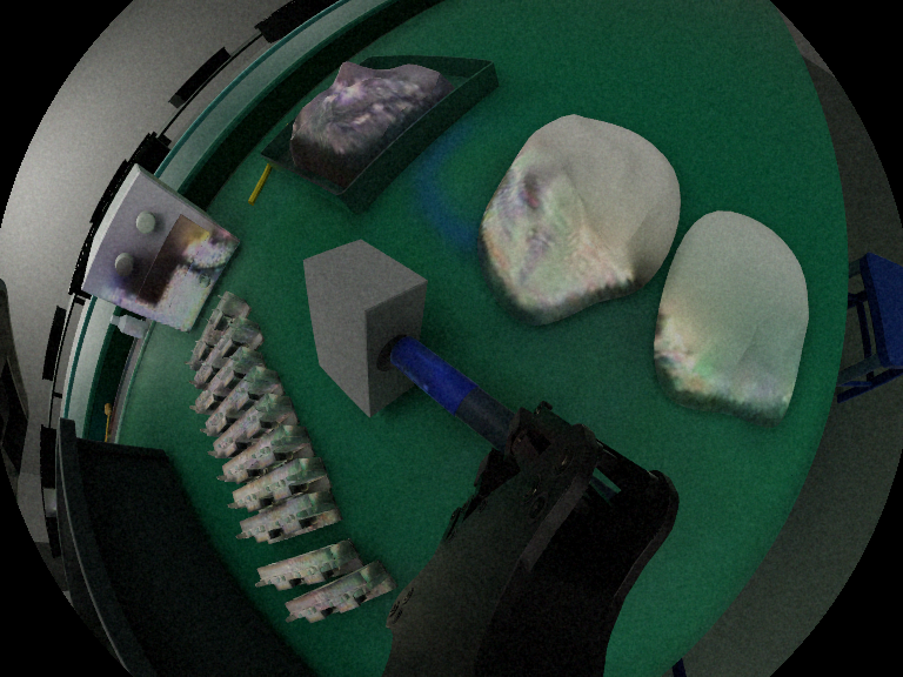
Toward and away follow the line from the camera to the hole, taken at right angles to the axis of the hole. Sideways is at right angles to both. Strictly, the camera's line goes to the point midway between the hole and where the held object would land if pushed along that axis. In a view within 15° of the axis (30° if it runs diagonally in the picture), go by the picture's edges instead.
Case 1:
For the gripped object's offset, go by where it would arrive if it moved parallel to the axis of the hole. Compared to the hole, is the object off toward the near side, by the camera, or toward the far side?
Toward the near side, 1.9 mm.
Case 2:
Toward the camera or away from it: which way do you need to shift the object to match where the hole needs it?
Away
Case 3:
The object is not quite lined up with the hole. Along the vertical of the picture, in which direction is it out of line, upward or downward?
Upward
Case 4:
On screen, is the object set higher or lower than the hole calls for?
higher
